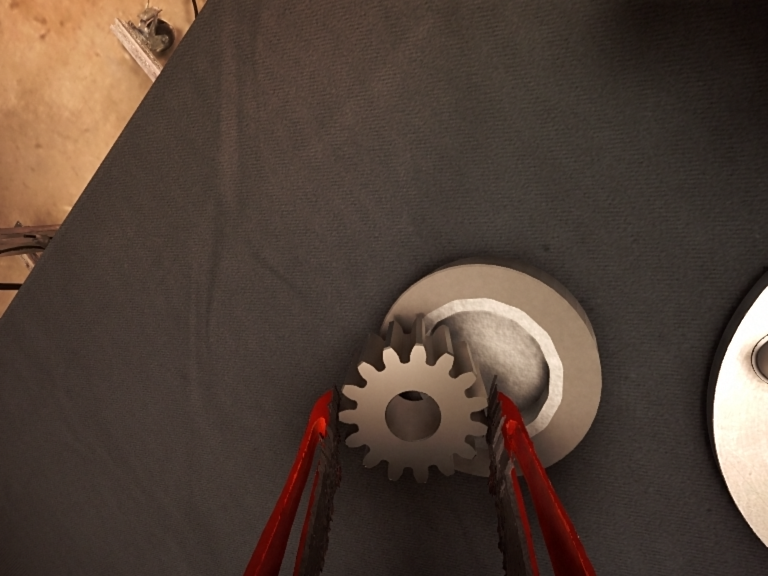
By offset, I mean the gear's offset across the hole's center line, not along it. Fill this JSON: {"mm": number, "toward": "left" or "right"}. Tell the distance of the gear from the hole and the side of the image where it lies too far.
{"mm": 20.1, "toward": "left"}

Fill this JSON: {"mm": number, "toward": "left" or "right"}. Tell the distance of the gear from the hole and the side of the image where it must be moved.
{"mm": 20.1, "toward": "right"}

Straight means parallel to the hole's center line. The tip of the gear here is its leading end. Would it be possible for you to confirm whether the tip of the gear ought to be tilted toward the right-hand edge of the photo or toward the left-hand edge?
It ought to be tilted toward the right-hand edge.

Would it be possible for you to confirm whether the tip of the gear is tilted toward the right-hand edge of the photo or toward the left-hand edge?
It is tilted toward the left-hand edge.

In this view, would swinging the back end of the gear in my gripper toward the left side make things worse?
No
